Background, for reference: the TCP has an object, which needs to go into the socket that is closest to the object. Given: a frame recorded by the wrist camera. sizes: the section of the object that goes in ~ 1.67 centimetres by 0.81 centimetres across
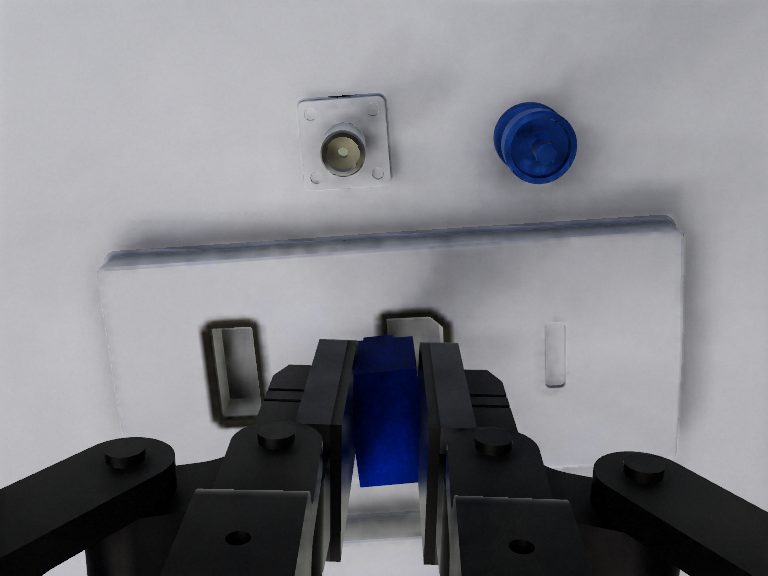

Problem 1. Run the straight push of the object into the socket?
No. Twist the object 3 deg clockwise, as seen from its back end. Shift the object 6.1 mm right. Then guide it straight in.
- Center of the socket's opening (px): (417, 363)
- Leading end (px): (387, 375)
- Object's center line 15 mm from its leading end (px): (387, 405)
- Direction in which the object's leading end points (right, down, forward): [0.00, -0.27, 0.96]
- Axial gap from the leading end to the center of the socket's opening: 6.6 mm
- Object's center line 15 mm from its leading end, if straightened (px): (388, 406)
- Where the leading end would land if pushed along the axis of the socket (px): (387, 362)
